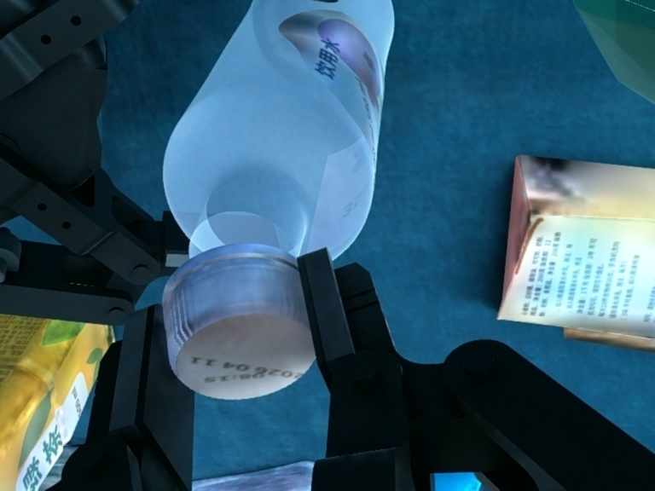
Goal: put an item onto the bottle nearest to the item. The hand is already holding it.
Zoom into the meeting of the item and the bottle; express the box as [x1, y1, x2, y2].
[110, 160, 360, 410]
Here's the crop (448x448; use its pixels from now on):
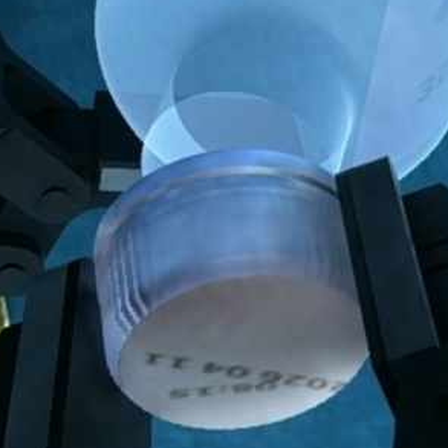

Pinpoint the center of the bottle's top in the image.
(237, 175)

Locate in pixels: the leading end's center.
(228, 241)

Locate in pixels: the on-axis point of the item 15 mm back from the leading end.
(244, 337)

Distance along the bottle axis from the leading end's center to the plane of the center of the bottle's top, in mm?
8.7 mm

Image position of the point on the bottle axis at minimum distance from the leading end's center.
(222, 214)

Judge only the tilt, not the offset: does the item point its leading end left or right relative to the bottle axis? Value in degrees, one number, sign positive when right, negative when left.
-21

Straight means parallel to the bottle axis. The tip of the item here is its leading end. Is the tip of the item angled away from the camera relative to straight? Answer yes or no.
no

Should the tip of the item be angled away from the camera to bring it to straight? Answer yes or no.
yes

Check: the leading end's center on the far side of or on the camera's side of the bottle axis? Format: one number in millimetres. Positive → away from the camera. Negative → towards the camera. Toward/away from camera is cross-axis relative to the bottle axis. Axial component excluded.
+3.7

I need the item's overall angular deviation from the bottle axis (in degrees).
22 degrees
